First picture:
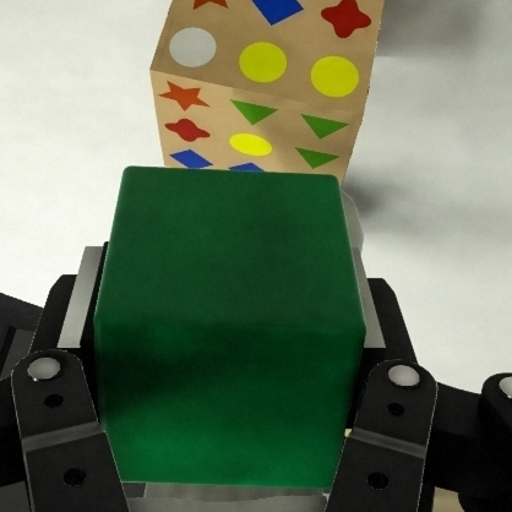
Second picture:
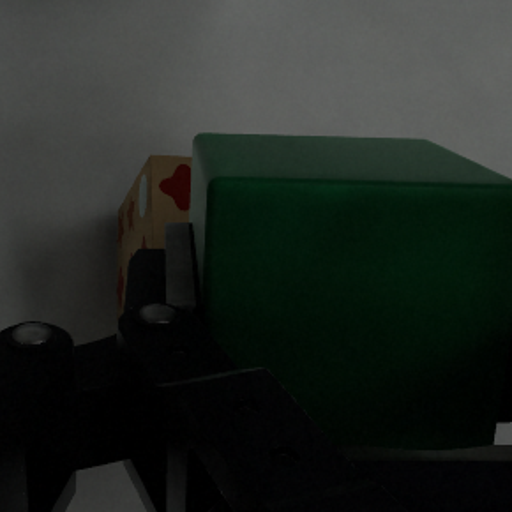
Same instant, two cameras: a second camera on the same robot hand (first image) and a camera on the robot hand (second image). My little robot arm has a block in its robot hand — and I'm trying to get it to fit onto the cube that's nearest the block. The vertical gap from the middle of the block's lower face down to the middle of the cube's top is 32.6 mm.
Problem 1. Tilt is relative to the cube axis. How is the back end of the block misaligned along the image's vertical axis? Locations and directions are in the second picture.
Tilted down
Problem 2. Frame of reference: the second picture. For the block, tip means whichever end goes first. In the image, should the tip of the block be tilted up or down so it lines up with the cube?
down
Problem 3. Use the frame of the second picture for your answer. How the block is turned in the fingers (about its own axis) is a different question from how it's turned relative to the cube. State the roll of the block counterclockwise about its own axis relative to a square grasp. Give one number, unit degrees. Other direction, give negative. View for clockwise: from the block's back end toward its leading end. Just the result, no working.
-1
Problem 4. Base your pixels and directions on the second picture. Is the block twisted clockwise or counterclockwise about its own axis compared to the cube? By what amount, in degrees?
counterclockwise, 1 deg
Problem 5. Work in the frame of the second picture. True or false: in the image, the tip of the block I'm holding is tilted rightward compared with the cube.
True
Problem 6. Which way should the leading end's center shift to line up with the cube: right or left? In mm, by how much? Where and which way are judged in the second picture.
0 mm
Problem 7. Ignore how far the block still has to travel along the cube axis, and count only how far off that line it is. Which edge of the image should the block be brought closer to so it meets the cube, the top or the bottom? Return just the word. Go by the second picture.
top
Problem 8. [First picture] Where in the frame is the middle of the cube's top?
(251, 144)
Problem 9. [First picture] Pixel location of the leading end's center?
(226, 248)
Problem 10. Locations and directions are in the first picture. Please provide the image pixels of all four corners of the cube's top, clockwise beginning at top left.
(147, 72), (365, 116), (336, 203), (162, 166)
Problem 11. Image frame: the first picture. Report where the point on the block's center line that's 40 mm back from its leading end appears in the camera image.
(225, 375)
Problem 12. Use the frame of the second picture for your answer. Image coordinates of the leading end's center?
(302, 248)
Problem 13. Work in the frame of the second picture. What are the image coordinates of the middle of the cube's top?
(254, 256)
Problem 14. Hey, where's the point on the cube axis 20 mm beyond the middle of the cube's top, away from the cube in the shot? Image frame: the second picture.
(282, 238)
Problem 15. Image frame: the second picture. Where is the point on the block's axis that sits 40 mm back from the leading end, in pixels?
(344, 315)
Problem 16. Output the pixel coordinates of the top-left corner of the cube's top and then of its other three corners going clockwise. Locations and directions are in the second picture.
(150, 152), (344, 164), (358, 362), (152, 360)
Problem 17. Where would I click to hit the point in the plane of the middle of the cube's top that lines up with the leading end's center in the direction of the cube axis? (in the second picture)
(253, 277)
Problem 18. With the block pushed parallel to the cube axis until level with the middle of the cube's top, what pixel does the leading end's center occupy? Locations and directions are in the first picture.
(254, 135)
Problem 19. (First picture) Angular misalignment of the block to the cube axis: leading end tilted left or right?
left
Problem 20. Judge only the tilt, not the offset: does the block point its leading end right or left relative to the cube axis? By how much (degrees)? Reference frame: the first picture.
left, 9 deg
